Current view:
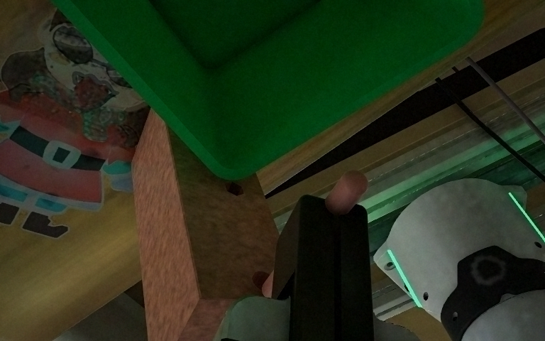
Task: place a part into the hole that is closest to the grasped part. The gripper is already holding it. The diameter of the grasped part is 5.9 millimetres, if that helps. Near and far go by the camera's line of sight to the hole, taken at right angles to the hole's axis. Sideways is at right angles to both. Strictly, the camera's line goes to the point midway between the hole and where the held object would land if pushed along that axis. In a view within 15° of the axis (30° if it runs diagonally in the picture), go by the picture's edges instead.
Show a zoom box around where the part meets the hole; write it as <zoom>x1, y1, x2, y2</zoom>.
<zoom>230, 240, 330, 340</zoom>
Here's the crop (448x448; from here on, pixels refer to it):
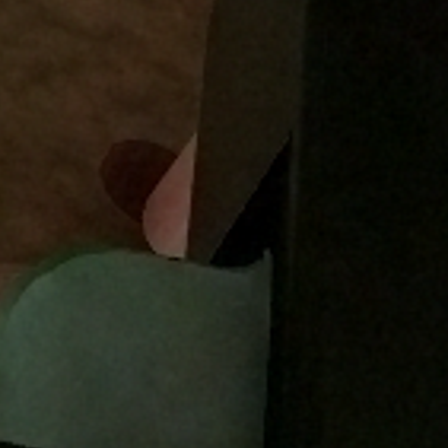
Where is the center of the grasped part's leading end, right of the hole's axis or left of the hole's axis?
Right
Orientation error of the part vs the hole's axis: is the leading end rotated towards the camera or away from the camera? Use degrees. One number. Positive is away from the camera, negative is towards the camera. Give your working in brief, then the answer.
Leading end at (177, 231)
10 mm back along its center line: (220, 176)
If it were straight, that would be at (239, 134)
The difference has a component of 36.8 px towards the camera
At about 9.74 px/mm, that's 36.8 / 9.74 = 3.8 mm
Its rear end leans asin(3.8 / 10) = 22° that way, so its leading end points away from the camera
So: 22
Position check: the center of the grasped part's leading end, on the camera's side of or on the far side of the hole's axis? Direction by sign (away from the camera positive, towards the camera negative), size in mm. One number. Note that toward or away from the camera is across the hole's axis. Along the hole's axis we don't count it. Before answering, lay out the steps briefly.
Leading end at (177, 231), hole at (153, 184)
Gap along the axis ≈ 1.6 mm
Pushed straight in, it lands at (168, 246)
Its miss has a component of 43.3 px towards the camera
Scale that way ≈ 9.64 px/mm
Offset = 43.3 / 9.64 = 4.5 mm
So: -4.5
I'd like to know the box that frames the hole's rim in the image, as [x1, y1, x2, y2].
[99, 140, 207, 231]
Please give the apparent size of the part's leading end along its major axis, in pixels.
86
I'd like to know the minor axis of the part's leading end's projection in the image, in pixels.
76
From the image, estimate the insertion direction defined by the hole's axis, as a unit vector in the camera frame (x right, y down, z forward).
[-0.41, 0.76, 0.50]
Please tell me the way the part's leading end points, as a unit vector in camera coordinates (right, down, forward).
[-0.28, 0.54, 0.79]
